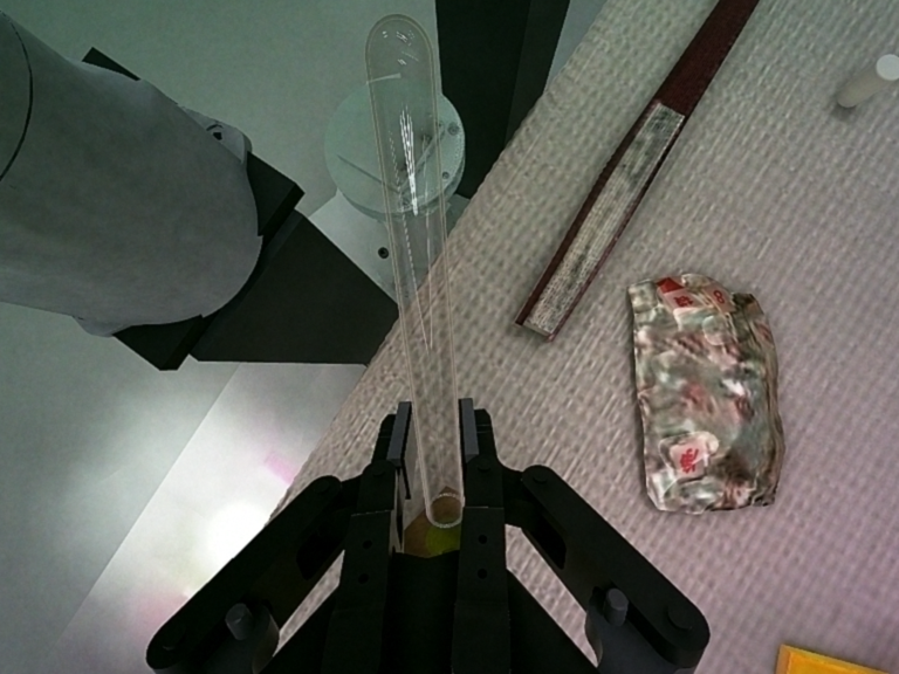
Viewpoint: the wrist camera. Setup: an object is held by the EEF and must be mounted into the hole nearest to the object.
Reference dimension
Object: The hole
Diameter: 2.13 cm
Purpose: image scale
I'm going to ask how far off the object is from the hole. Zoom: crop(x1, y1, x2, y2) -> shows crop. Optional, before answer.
crop(310, 380, 570, 640)
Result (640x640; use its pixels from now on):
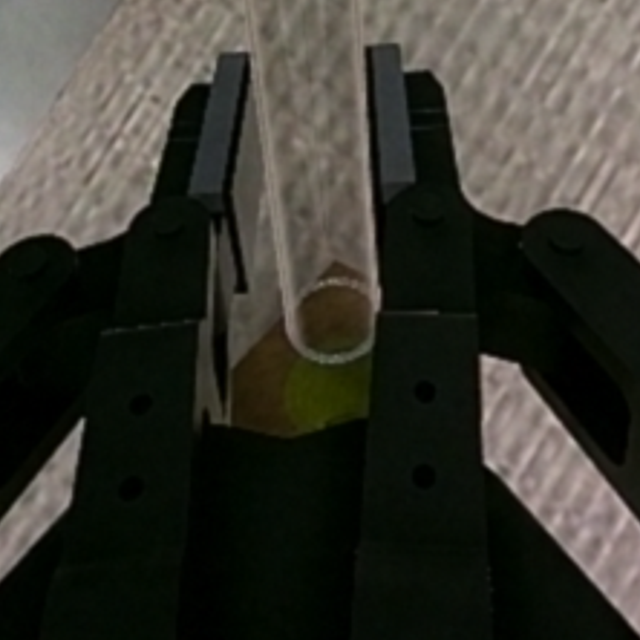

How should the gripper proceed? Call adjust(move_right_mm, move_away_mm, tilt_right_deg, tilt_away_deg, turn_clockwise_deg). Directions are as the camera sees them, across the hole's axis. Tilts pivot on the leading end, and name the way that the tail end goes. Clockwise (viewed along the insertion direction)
adjust(0.8, -1.9, 0, 4, 0)

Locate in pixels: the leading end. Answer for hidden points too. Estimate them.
(334, 320)

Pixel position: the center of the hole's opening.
(345, 389)

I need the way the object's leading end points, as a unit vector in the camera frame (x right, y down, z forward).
[0.07, 0.89, 0.45]

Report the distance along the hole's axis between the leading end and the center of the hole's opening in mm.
18 mm

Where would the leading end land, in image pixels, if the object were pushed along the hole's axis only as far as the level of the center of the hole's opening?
(341, 382)
